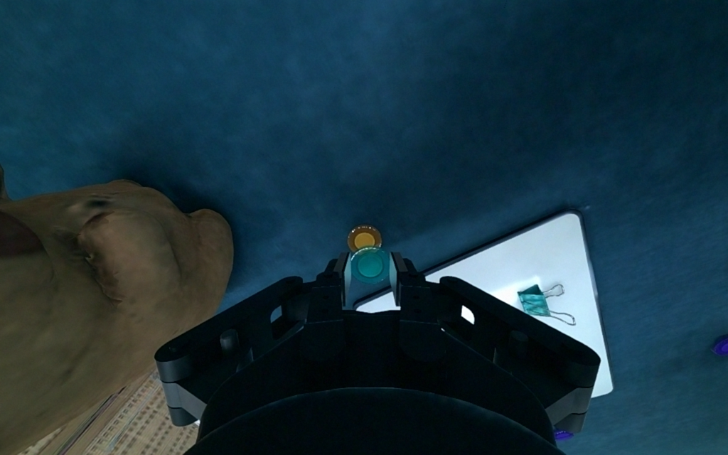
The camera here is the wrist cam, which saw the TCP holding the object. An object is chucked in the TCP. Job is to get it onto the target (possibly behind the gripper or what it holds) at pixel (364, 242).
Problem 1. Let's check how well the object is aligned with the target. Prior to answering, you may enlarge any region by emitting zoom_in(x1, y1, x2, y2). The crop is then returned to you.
zoom_in(320, 190, 420, 290)
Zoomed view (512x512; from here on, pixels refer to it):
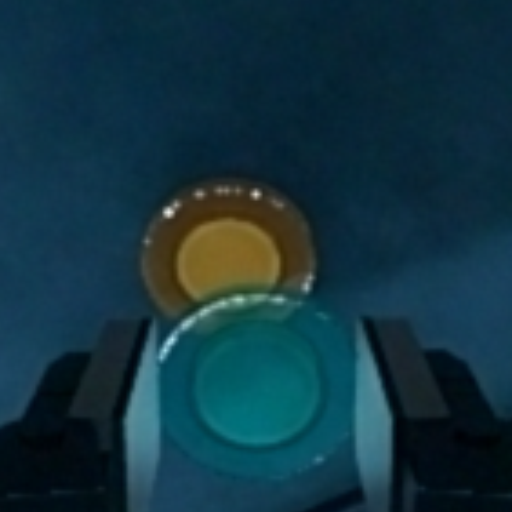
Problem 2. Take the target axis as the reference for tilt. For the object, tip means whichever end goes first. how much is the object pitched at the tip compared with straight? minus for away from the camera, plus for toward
-6°
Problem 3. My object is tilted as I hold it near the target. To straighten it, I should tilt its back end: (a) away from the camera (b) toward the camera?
a
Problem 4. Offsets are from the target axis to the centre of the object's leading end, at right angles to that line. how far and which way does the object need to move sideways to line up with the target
4.5 mm left
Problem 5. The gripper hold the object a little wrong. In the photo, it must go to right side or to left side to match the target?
Left side
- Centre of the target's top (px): (228, 268)
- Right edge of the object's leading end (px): (358, 372)
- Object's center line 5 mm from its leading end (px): (256, 388)
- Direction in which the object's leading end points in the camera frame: [0.02, -0.32, 0.95]
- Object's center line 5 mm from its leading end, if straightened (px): (256, 391)
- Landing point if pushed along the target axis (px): (254, 267)
